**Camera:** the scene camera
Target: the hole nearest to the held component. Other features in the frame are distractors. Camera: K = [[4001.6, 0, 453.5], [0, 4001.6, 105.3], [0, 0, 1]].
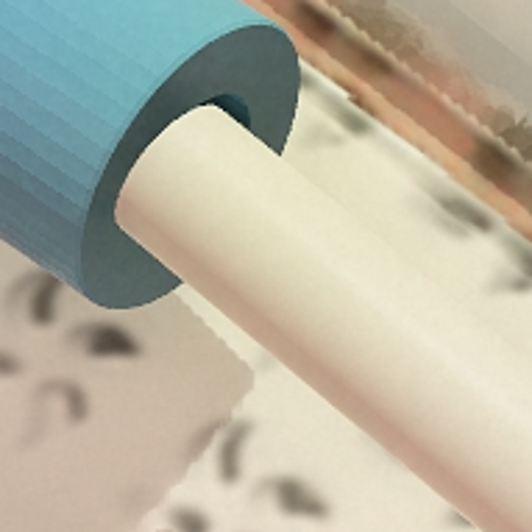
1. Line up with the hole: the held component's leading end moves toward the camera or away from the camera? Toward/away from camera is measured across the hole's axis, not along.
Away

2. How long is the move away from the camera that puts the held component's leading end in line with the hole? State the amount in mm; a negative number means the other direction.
+9.1

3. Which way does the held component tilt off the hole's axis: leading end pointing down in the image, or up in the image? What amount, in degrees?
Up, 6 degrees

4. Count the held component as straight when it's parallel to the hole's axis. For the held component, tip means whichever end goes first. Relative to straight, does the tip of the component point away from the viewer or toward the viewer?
toward
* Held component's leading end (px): (170, 168)
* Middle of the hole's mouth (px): (193, 168)
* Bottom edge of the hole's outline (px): (145, 239)
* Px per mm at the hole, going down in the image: 9.9
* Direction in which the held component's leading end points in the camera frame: [-0.73, -0.58, 0.35]
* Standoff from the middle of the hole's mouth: 2.5 mm
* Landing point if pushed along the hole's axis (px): (151, 155)
